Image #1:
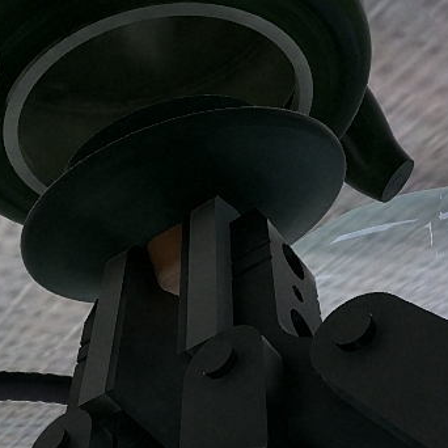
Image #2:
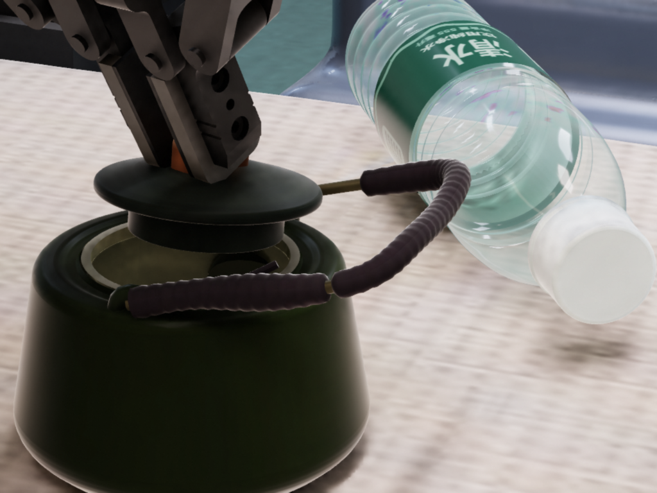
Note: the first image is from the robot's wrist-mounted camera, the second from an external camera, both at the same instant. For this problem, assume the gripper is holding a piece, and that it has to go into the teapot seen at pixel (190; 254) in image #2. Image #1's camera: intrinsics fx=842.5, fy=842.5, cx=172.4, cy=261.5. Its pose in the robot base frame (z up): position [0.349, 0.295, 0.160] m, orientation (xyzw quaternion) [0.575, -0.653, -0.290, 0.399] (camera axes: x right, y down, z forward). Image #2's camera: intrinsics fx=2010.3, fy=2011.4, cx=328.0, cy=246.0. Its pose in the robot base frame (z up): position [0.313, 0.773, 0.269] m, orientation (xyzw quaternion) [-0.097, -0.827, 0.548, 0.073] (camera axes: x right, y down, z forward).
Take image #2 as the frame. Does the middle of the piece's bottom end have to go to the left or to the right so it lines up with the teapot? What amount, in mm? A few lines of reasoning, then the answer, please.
Leading end at [205, 231], teapot at [190, 254]
Gap along the axis ≈ 6.3 mm
Pushed straight in, it lands at [205, 252]
Its miss has a component of 15.1 px to the right
Scale that way ≈ 3.71 px/mm
Offset = 15.1 / 3.71 = 4.1 mm
So: 4.1 mm left

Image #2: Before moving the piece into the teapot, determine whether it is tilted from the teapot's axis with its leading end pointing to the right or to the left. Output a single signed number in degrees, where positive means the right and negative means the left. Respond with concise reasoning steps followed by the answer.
Leading end at [205, 231]
10 mm back along its center line: [208, 195]
If it were straight, that would be at [205, 196]
The difference has a component of 2.7 px to the right
At about 3.74 px/mm, that's 2.7 / 3.74 = 0.7 mm
Its back end leans asin(0.7 / 10) = 4° that way, so its leading end points to the left
So: -4

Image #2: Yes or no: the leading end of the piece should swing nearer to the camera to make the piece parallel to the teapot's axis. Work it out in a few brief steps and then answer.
Leading end at [205, 231]
10 mm back along its center line: [208, 195]
If it were straight, that would be at [205, 196]
The difference has a component of 1.5 px further from the camera
At about 1.36 px/mm, that's 1.5 / 1.36 = 1.1 mm
Its back end leans asin(1.1 / 10) = 6° that way, so its leading end points nearer to the camera
So: no
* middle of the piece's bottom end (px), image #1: [168, 166]
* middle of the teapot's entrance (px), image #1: [161, 127]
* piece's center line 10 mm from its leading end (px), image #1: [183, 210]
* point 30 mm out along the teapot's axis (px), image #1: [193, 259]
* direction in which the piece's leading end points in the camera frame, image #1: [-0.28, -0.86, 0.42]
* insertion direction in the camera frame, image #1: [-0.19, -0.84, 0.51]
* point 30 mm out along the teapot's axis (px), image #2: [189, 149]
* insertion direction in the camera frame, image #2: [-0.01, 0.92, 0.39]
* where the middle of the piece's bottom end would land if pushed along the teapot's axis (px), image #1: [162, 141]

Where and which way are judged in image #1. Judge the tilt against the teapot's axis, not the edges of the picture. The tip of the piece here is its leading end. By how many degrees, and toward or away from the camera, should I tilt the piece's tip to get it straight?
6 degrees, away from the camera.

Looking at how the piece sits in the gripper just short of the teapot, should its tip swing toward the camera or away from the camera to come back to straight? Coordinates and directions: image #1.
Its tip should swing 6° away from the camera.
